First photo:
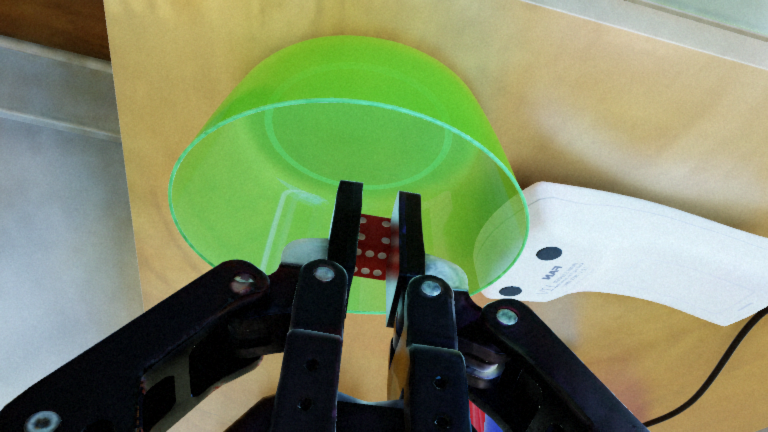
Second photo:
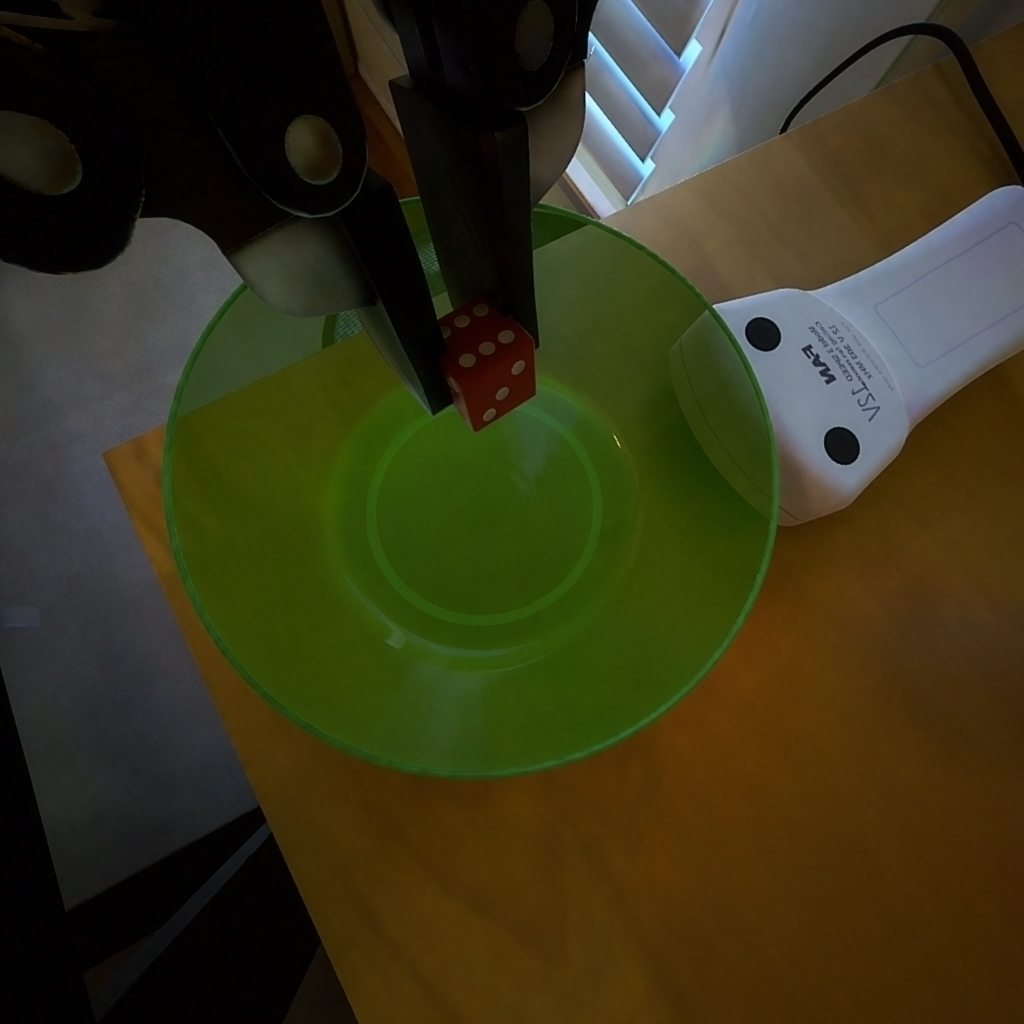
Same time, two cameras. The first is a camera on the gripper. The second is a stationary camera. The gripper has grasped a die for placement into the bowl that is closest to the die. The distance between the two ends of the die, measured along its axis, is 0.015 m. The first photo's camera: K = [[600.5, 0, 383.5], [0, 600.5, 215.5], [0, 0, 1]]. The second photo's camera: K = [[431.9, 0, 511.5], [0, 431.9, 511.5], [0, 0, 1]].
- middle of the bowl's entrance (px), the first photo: (349, 232)
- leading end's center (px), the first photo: (369, 230)
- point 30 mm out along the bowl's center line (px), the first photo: (340, 313)
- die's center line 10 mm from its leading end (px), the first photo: (368, 252)
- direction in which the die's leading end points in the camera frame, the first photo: [0.02, -0.65, 0.76]
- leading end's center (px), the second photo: (486, 390)
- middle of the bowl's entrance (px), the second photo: (483, 443)
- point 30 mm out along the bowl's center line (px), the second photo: (482, 360)
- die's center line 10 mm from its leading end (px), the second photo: (478, 353)
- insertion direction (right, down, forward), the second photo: [-0.06, 0.20, 0.98]
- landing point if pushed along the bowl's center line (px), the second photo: (486, 398)
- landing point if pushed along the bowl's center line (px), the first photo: (370, 222)
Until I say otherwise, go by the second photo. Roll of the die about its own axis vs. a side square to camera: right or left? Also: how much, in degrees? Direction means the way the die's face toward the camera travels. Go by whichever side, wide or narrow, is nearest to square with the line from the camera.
right, 24°
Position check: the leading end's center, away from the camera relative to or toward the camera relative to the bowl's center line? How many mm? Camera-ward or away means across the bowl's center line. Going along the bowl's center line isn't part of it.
away, 10 mm
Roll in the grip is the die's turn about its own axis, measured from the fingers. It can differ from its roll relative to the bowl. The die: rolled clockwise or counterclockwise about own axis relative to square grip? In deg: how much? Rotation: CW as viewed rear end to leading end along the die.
clockwise, 2°
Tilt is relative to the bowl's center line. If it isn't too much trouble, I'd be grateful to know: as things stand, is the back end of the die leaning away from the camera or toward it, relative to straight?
Away
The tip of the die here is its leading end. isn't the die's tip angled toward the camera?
yes
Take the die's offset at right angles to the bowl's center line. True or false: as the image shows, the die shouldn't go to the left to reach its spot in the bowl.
False
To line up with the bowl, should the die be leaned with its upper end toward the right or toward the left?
Its upper end should be leaned toward the right.
